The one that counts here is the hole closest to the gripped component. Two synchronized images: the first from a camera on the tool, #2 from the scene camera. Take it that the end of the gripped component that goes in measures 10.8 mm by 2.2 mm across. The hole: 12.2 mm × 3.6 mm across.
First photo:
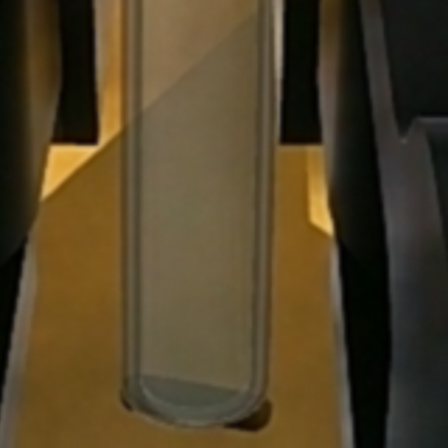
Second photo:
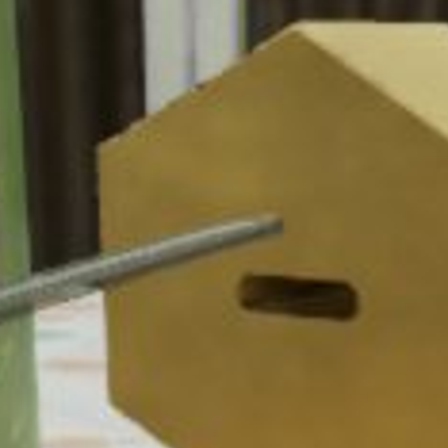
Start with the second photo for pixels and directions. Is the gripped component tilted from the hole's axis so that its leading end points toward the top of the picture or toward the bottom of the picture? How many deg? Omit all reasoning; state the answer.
4 deg up
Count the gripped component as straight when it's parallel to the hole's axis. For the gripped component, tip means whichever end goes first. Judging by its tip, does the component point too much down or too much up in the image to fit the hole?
up
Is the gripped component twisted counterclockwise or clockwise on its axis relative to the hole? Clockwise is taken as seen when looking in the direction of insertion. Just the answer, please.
counterclockwise
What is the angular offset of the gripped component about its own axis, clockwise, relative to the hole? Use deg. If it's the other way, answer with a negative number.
-12
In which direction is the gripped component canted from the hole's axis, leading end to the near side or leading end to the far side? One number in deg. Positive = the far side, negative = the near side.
0
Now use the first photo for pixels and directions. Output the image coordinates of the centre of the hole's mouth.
(195, 401)
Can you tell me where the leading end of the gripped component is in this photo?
(195, 425)
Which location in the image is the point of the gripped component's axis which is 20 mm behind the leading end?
(197, 222)
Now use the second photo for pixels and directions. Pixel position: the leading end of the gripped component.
(249, 227)
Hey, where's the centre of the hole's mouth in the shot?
(297, 297)
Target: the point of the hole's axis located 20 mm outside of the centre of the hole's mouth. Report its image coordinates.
(187, 325)
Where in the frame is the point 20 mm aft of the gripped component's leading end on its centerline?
(134, 267)
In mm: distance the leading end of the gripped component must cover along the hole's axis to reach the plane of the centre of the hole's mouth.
6 mm
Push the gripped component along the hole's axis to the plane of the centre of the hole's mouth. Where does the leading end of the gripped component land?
(283, 221)
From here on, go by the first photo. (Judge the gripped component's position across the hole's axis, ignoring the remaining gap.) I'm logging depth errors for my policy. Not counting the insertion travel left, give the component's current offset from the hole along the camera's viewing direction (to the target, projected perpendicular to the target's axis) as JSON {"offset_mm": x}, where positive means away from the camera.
{"offset_mm": -7}
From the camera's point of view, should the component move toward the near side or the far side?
Toward the far side.
